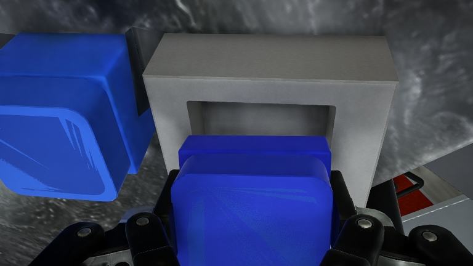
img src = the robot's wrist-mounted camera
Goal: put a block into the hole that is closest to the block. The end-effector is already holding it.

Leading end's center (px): (256, 197)
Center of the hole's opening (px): (260, 155)
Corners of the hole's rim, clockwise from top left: (185, 100), (336, 105), (322, 202), (202, 194)
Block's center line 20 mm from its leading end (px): (253, 220)
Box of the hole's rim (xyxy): [185, 100, 336, 202]
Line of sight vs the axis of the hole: 46 deg
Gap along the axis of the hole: 16 mm
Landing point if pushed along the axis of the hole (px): (259, 173)
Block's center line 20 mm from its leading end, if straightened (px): (252, 233)

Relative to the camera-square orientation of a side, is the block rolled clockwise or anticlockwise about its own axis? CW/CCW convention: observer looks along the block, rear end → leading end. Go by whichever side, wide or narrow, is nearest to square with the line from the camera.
Anticlockwise

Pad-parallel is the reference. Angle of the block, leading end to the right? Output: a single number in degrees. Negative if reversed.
2

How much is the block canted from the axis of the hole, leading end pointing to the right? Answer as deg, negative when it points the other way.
0

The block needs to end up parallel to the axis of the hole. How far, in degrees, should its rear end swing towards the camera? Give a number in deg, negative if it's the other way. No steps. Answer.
-23

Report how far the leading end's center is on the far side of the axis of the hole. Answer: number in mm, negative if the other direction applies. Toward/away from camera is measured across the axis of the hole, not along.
13

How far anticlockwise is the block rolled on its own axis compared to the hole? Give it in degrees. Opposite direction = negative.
1

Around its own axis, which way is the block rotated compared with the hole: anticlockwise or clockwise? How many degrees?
1 deg anticlockwise
